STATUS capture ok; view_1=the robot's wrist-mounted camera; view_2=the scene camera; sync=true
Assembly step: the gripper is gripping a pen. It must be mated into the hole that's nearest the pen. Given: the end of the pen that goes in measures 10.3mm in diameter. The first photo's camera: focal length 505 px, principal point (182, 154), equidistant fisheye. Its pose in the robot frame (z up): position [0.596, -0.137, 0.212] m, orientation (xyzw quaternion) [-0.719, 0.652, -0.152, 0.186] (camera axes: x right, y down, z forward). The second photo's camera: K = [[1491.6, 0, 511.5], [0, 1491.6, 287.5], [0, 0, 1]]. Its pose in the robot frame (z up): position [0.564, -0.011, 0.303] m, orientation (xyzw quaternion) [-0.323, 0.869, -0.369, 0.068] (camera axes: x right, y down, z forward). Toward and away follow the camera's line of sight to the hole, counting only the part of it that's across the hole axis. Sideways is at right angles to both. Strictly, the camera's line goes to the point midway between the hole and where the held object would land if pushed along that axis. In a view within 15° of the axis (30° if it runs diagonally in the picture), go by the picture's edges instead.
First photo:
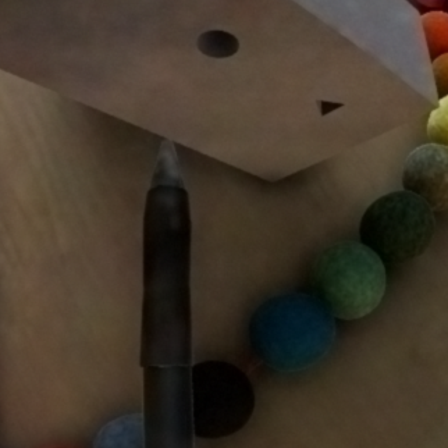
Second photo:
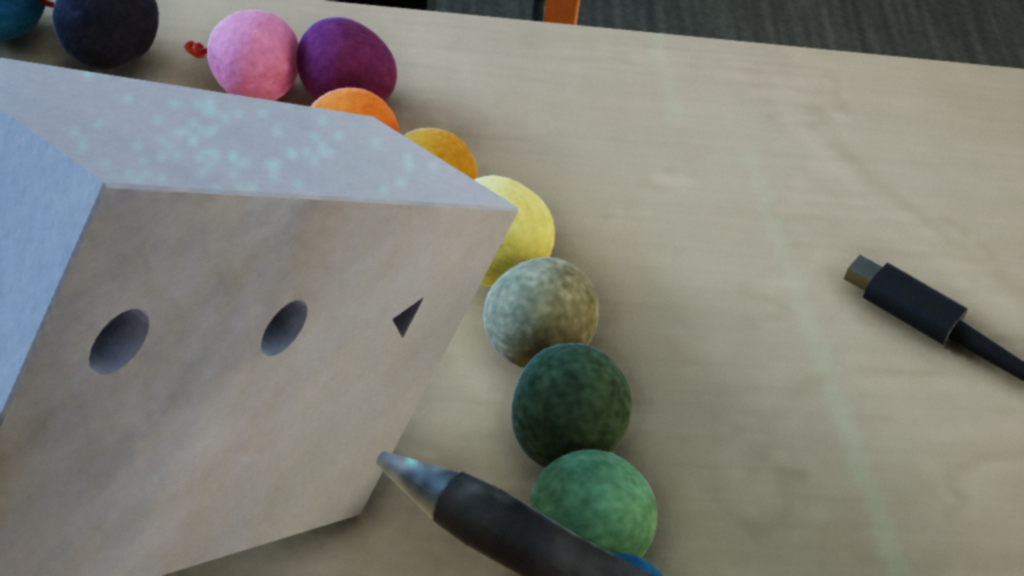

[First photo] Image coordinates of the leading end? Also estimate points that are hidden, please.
(167, 141)
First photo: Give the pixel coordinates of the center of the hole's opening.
(217, 44)
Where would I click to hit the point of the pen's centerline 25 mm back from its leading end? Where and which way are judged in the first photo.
(168, 246)
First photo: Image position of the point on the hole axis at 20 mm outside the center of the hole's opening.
(212, 108)
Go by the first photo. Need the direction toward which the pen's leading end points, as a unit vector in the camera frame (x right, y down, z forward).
[-0.02, -0.88, 0.47]
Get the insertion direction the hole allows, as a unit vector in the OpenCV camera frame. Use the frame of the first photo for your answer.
[0.10, -0.88, 0.46]
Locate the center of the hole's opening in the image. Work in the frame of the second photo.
(284, 328)
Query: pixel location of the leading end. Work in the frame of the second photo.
(379, 457)
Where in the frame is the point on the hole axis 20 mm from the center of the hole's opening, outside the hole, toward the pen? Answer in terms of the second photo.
(372, 391)
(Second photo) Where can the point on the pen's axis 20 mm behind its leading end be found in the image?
(486, 518)
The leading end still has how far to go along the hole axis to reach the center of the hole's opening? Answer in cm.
3.00 cm
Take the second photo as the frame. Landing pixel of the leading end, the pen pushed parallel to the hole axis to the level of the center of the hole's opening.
(244, 357)
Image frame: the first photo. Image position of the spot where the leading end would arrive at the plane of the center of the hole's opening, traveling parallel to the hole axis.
(181, 41)
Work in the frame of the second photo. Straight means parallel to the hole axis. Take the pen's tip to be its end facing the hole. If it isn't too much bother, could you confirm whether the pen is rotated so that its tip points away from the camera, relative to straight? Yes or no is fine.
No
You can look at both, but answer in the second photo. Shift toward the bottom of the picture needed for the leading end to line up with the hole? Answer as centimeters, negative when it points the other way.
-0.79
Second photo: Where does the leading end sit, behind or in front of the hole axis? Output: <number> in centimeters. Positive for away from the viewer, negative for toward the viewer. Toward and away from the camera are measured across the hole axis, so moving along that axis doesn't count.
-0.54
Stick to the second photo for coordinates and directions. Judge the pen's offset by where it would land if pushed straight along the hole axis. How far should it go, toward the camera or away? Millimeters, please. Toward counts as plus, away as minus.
-5.4 mm
